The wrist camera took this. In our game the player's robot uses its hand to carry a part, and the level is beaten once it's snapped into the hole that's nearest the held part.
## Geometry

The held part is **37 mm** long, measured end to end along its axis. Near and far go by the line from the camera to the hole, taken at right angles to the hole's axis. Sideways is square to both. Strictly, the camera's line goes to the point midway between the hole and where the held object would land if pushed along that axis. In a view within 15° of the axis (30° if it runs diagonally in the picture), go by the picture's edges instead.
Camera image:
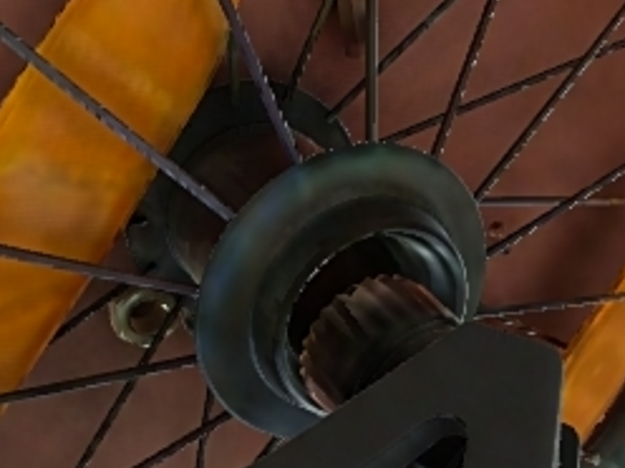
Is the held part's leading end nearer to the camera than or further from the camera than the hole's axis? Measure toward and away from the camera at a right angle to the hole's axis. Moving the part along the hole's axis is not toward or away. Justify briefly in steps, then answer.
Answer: Leading end at (358, 333), hole at (378, 325)
Gap along the axis ≈ 8.1 mm
Pushed straight in, it lands at (334, 309)
Its miss has a component of 42.7 px nearer to the camera
Scale that way ≈ 4.52 px/mm
Offset = 42.7 / 4.52 = 9.4 mm
Answer: Nearer
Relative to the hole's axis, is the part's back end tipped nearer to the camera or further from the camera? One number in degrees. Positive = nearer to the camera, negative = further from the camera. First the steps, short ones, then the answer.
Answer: Leading end at (358, 333)
10 mm back along its center line: (397, 370)
If it were straight, that would be at (390, 364)
The difference has a component of 9.4 px further from the camera
At about 4.76 px/mm, that's 9.4 / 4.76 = 2.0 mm
Its back end leans asin(2.0 / 10) = 12° that way, so its leading end points nearer to the camera
Answer: -12
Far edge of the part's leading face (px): (388, 360)
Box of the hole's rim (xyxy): [286, 233, 459, 410]
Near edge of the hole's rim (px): (319, 269)
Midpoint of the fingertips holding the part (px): (529, 381)
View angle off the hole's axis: 43 degrees
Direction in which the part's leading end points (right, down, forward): [-0.60, -0.45, 0.66]
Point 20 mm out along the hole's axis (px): (443, 384)
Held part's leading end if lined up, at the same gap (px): (402, 348)
